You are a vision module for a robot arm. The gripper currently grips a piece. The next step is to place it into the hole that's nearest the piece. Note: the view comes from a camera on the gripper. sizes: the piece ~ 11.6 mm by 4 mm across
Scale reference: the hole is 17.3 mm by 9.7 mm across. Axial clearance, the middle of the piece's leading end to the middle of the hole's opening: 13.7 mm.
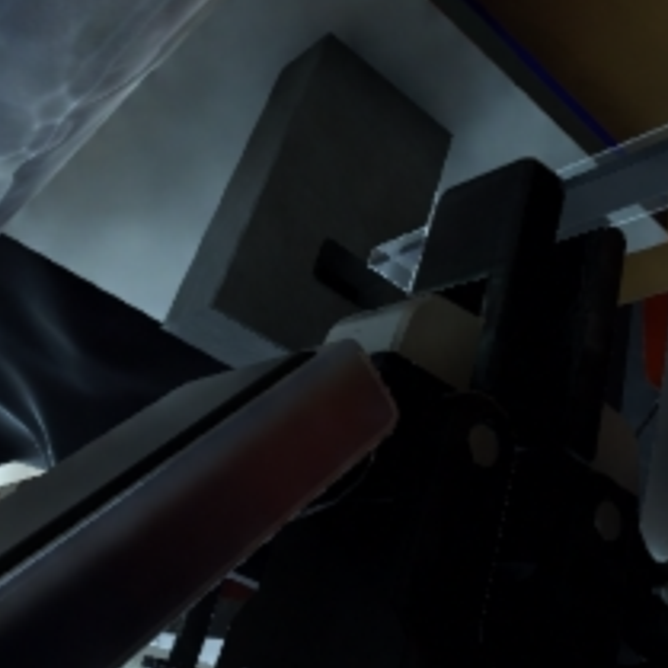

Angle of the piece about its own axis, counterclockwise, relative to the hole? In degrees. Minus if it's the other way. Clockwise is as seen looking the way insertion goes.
1
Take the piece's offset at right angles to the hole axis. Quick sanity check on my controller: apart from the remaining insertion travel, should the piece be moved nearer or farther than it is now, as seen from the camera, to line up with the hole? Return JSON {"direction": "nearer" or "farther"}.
{"direction": "farther"}
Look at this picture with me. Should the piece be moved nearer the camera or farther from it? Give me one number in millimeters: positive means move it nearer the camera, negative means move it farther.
-2 mm
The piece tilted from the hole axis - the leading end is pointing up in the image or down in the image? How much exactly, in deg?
0°
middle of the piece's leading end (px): (391, 272)
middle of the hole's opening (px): (351, 277)
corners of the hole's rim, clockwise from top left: (325, 234), (389, 278), (377, 319), (310, 275)
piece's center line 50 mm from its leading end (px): (615, 187)
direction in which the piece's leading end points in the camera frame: [-0.65, 0.27, 0.71]
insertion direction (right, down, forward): [-0.65, 0.28, 0.70]
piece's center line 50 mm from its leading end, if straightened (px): (617, 185)
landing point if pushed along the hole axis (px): (346, 289)
